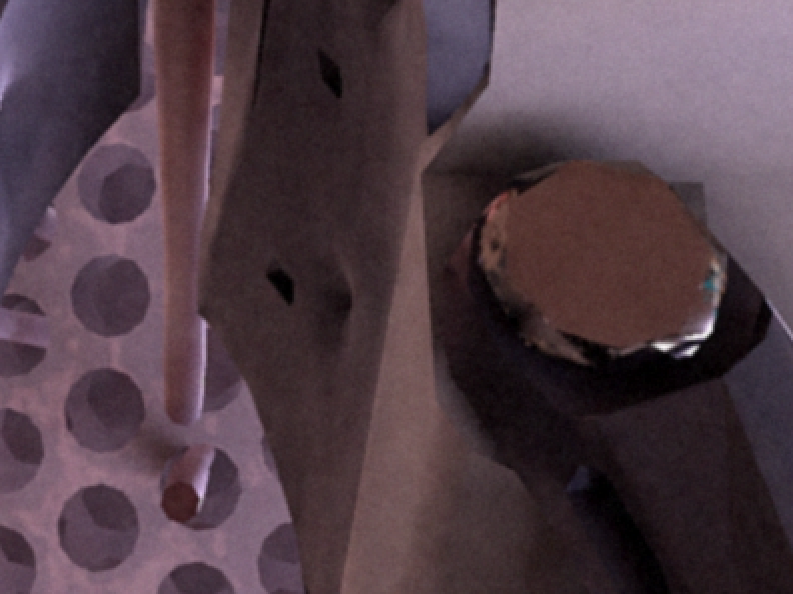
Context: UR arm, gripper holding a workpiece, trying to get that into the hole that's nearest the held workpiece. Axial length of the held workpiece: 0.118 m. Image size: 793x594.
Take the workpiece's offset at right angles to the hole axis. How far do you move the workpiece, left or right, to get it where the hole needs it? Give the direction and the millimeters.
2 mm right
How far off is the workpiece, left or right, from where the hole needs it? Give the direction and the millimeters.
2 mm left
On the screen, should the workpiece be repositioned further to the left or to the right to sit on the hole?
It should be repositioned further to the right.
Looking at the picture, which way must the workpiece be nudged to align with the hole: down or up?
Up
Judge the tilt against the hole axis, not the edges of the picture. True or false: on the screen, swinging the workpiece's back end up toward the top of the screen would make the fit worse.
True
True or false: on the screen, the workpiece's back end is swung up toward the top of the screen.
True
